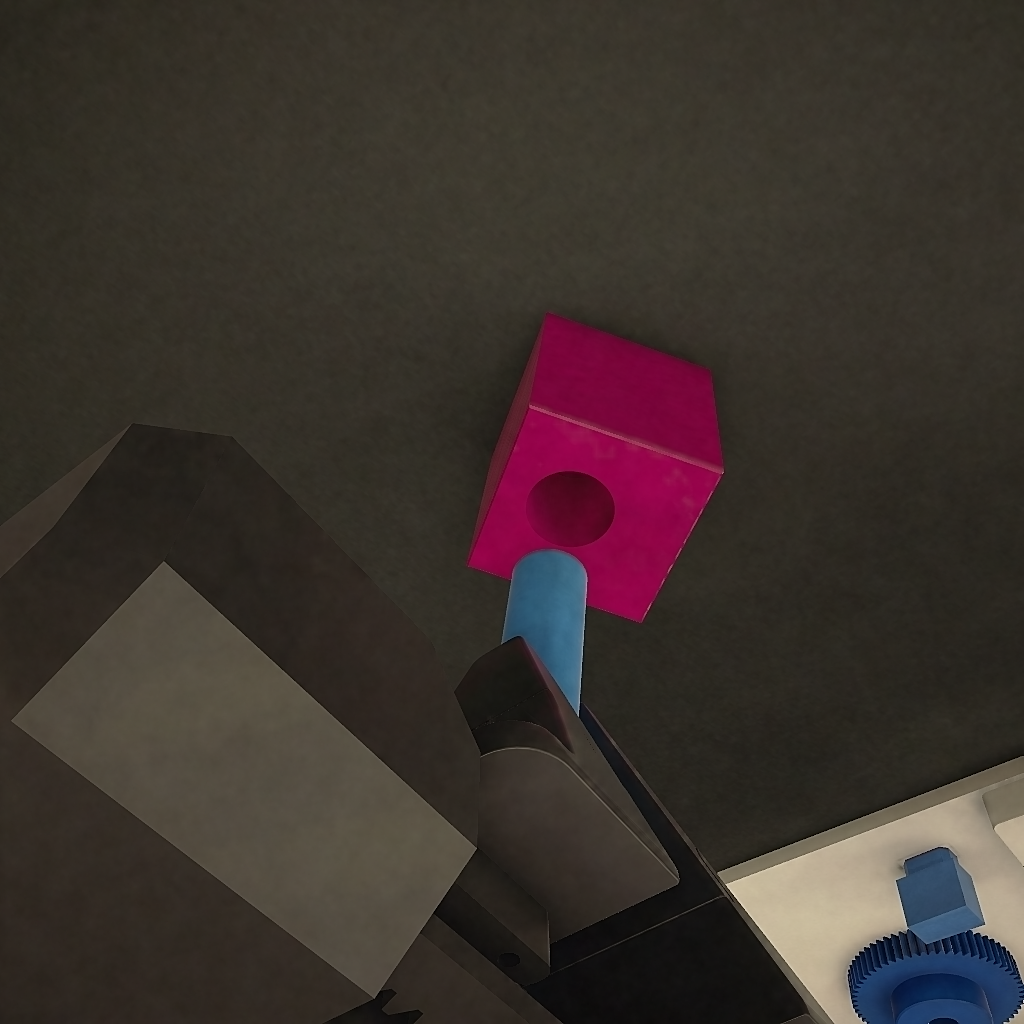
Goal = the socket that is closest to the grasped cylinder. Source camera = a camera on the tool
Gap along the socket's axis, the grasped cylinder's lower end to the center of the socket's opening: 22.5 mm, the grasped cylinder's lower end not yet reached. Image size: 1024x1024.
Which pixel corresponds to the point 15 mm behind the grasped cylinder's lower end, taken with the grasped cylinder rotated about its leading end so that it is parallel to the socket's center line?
(544, 623)
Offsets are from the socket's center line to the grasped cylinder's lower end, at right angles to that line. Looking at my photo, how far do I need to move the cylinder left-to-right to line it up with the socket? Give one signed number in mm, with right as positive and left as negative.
+2.7 mm
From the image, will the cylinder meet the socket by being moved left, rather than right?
No
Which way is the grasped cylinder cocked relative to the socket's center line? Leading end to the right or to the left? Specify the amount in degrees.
0°
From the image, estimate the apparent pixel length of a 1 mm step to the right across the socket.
4.4
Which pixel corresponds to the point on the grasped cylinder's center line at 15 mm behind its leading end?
(544, 624)
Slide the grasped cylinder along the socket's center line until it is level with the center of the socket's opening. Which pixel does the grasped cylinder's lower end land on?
(557, 517)
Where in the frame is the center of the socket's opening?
(569, 510)
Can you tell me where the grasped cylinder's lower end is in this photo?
(550, 577)
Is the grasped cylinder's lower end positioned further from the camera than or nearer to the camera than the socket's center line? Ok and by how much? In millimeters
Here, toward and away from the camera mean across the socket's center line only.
2.6 mm further
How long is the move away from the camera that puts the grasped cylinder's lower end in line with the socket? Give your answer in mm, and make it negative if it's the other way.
-2.6
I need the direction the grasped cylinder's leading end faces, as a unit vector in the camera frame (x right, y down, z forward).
[0.10, -0.58, 0.81]
